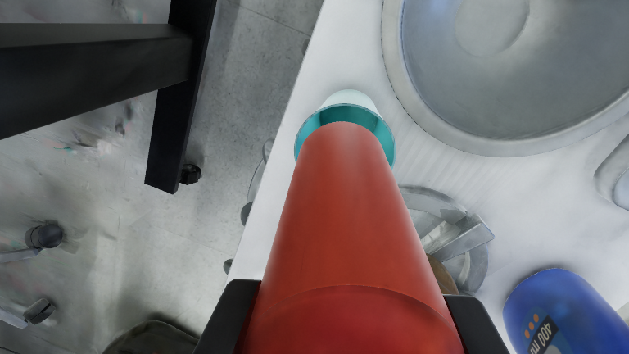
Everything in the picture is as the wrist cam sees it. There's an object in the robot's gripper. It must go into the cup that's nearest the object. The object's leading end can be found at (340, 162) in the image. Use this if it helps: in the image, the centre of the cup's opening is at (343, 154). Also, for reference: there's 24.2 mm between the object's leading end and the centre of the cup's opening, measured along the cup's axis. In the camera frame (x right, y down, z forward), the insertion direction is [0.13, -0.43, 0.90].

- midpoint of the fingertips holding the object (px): (348, 320)
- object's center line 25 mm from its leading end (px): (342, 192)
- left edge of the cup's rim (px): (295, 148)
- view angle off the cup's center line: 21.3°
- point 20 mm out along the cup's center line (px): (341, 171)
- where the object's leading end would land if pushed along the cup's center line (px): (343, 142)
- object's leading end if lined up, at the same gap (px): (341, 176)
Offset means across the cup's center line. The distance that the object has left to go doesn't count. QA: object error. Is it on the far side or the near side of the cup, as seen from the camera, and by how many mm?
Near side, 6 mm
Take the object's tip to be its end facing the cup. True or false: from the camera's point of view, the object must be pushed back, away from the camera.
True
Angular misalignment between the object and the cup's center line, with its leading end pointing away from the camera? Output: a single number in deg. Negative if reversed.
-0.2
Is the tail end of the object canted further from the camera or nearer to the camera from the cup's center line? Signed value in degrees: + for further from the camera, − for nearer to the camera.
0.2
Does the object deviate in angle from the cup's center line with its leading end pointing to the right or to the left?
left
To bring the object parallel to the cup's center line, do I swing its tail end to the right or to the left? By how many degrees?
4.1° left
